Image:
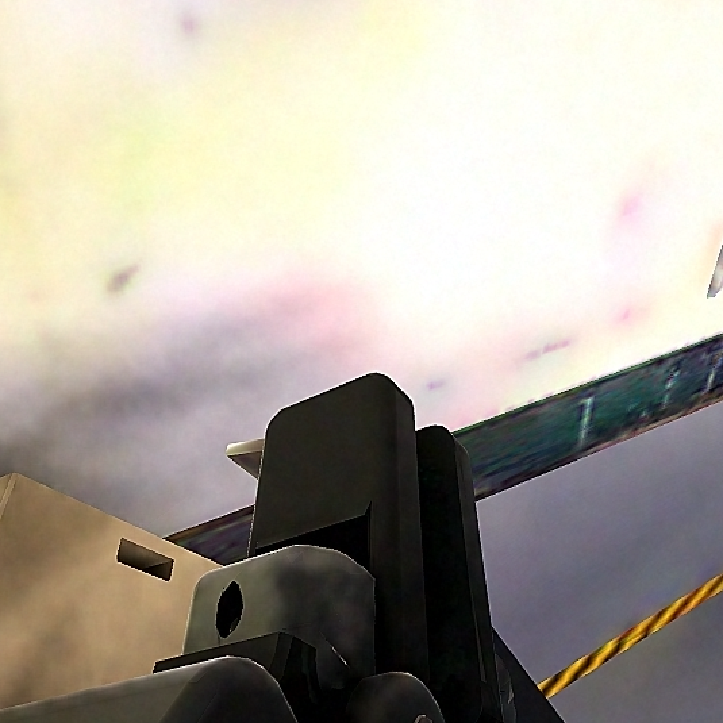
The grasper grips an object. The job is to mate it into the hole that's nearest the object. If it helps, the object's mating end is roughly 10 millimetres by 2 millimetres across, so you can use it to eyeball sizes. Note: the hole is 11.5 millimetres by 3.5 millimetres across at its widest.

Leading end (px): (245, 464)
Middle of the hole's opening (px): (146, 560)
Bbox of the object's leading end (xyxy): [224, 444, 264, 484]
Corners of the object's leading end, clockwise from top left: (228, 444), (264, 473), (261, 484), (224, 455)
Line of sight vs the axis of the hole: 42°
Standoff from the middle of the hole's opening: 16 mm
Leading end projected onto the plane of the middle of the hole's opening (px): (176, 488)
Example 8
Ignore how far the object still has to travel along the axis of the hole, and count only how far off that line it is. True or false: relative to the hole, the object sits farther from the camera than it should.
True
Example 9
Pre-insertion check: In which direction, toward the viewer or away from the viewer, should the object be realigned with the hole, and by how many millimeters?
Toward the viewer, 9 mm
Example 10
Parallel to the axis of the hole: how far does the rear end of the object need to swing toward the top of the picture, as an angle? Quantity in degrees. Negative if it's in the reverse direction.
8
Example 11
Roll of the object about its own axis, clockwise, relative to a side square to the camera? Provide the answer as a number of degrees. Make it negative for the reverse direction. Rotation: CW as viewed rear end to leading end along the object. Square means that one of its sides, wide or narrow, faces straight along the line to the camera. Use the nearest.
33
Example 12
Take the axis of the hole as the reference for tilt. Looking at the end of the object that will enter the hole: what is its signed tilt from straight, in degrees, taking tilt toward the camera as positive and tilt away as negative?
-3°
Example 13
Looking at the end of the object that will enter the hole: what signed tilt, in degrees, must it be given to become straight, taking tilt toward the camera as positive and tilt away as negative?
3°
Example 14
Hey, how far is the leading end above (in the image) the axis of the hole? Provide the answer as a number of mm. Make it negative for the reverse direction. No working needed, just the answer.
10
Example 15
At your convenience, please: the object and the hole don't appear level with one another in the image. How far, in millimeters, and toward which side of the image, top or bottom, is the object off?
Toward the top, 10 mm
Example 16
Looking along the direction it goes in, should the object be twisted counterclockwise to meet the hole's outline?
Yes.
